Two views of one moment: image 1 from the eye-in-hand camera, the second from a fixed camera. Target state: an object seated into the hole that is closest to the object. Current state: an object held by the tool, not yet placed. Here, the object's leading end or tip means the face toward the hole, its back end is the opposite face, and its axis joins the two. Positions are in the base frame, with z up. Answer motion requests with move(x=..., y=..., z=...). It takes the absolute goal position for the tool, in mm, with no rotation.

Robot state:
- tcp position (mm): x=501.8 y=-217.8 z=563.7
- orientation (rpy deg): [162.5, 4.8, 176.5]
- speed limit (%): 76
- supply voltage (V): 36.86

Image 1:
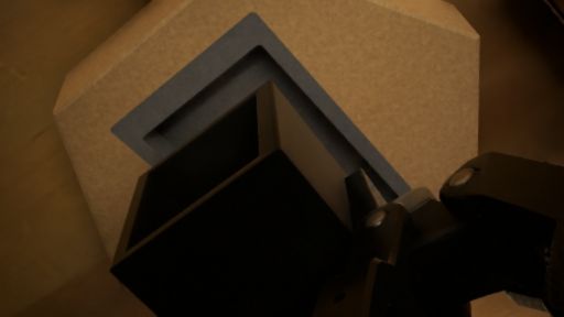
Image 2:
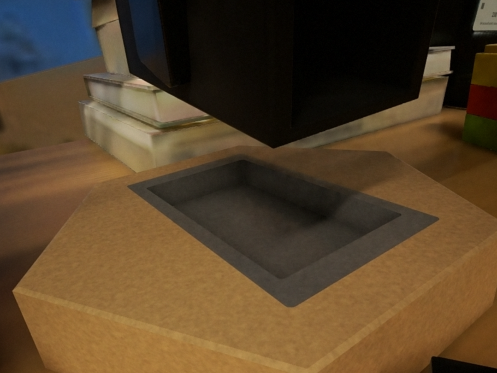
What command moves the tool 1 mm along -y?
move(x=501.8, y=-218.8, z=563.7)
